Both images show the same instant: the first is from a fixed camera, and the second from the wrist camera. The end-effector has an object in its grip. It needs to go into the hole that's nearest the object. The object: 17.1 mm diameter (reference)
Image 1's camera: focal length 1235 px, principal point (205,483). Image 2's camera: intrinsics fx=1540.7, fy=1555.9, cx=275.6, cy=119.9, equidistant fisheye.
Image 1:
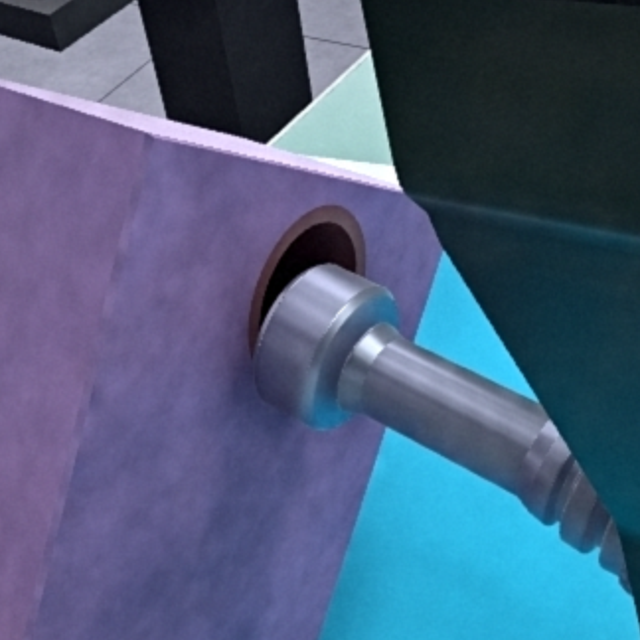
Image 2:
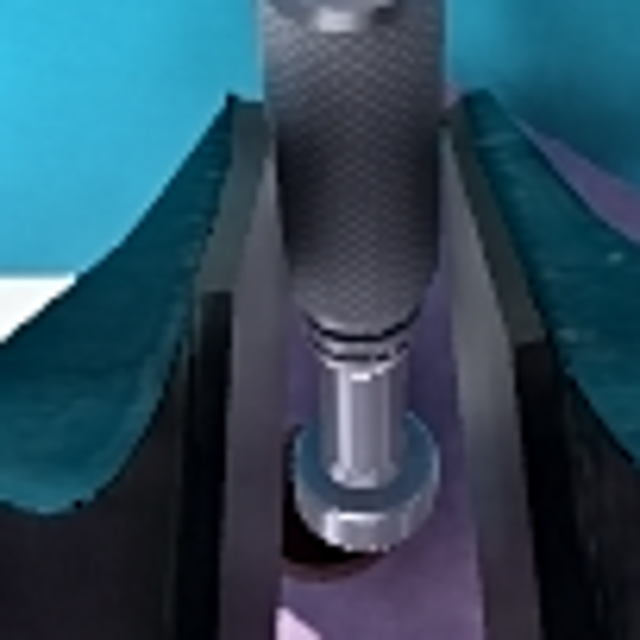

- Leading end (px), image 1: (296,332)
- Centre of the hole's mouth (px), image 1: (309,298)
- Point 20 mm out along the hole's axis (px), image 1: (457,354)
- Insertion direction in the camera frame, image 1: [-0.74, -0.38, 0.56]
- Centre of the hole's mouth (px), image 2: (320,500)
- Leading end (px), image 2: (365,492)
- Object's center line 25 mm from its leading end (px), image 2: (362,374)
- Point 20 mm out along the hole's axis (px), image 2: (314,428)
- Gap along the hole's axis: 2 mm
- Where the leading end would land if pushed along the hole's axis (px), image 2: (365,500)
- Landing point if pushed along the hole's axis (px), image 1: (279,325)
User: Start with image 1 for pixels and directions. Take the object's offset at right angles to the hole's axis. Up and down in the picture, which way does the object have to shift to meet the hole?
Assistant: Up
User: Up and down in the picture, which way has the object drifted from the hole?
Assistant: Down
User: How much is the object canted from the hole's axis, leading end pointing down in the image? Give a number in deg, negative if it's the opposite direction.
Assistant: -4
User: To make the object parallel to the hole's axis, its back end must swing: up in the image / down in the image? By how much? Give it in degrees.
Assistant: 4° up
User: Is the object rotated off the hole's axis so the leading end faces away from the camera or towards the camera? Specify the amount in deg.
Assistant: 5° towards
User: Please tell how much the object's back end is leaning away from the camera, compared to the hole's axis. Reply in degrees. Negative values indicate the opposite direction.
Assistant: +5
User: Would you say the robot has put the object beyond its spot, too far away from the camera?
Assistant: No
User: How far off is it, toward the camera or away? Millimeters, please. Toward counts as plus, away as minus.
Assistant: +4 mm
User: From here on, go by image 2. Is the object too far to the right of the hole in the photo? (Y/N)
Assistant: Y
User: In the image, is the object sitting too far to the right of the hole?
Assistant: Yes
